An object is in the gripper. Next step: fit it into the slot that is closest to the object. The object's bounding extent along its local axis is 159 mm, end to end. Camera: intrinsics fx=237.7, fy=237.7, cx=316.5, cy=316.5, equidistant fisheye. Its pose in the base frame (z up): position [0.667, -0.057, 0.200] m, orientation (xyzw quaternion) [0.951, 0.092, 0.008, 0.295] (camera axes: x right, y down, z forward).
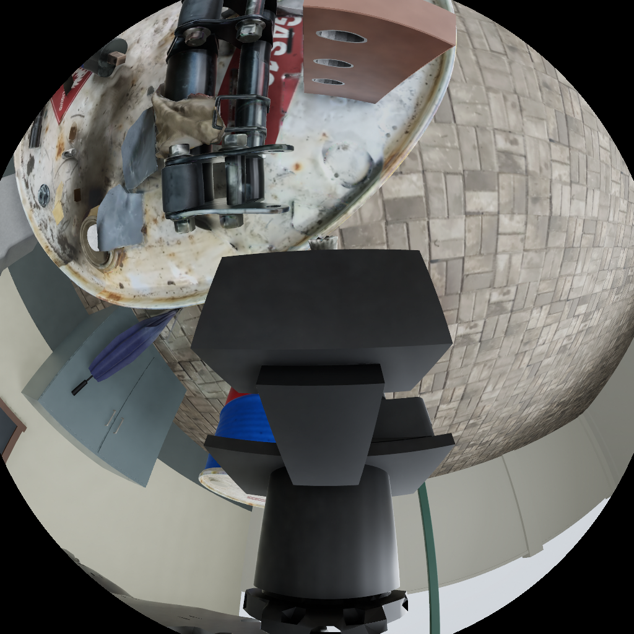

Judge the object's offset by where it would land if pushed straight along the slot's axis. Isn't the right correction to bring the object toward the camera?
No
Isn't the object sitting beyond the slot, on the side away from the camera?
No
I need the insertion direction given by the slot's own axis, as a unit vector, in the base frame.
[-0.07, 1.00, 0.00]
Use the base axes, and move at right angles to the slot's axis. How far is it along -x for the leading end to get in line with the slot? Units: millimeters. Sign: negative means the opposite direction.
6
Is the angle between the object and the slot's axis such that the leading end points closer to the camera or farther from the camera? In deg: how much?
2.6 degrees closer
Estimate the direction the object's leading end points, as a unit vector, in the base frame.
[-0.23, 0.97, 0.05]
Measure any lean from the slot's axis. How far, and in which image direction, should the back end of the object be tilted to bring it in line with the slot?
9.7° to the left
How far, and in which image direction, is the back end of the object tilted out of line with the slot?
9.7° to the right
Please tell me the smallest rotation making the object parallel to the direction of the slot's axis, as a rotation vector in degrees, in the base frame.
[-3, 0, -10]
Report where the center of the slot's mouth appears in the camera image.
(333, 63)
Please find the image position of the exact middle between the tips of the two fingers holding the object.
(329, 352)
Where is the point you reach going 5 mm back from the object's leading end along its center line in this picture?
(323, 245)
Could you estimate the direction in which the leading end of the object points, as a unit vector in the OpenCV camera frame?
[-0.06, -0.80, -0.60]
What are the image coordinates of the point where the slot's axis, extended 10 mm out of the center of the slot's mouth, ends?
(331, 77)
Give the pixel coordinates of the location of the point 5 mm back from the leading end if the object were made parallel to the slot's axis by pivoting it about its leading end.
(322, 245)
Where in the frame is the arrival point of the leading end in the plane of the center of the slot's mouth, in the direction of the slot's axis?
(347, 59)
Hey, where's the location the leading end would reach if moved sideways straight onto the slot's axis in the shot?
(311, 232)
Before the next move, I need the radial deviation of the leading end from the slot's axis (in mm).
9
